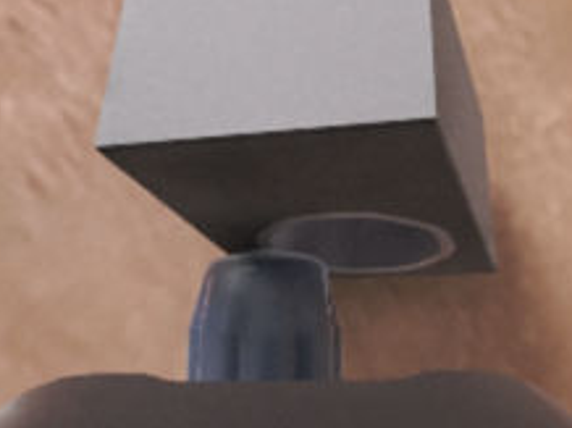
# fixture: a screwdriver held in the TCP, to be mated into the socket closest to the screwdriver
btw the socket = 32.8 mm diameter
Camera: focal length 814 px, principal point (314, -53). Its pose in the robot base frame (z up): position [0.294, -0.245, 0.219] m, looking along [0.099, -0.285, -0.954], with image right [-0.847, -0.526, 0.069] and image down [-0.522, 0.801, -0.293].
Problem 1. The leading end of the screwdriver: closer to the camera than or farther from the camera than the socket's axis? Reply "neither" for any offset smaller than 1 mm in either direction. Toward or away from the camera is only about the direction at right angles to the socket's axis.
closer

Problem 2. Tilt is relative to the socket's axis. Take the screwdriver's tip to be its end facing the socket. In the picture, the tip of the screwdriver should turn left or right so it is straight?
right

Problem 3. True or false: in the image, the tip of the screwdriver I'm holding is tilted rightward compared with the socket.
False

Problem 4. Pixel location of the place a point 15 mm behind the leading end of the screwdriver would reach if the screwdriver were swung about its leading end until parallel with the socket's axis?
(260, 333)

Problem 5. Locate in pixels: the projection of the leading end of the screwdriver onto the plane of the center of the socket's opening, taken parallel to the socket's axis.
(267, 237)

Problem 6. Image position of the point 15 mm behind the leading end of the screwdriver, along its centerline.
(265, 334)

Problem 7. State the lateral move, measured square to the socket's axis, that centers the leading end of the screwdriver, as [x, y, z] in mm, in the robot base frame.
[-15.5, -7.8, -1.4]

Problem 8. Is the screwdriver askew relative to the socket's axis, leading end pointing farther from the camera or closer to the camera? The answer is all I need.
closer

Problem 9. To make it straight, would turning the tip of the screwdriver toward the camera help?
No

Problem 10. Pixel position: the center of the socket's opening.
(355, 245)

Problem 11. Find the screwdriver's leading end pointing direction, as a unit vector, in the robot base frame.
[0.53, -0.85, -0.06]

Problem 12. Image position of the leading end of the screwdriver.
(266, 248)

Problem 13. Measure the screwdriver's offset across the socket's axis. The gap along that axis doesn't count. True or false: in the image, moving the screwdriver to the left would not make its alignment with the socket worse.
False

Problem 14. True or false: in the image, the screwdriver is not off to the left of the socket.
False

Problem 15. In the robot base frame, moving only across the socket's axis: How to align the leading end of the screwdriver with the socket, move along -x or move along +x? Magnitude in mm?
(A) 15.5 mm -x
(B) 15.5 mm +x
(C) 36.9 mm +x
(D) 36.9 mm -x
A
